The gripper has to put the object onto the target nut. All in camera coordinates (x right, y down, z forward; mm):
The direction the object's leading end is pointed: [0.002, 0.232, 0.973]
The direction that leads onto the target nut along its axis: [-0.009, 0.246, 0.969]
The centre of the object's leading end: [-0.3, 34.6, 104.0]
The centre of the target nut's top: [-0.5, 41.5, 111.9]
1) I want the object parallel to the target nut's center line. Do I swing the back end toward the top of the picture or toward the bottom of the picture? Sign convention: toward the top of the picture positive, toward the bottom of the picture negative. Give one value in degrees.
1

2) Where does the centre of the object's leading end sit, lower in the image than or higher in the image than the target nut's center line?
higher

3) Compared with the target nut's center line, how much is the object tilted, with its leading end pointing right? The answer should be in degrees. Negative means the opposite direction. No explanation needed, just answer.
1
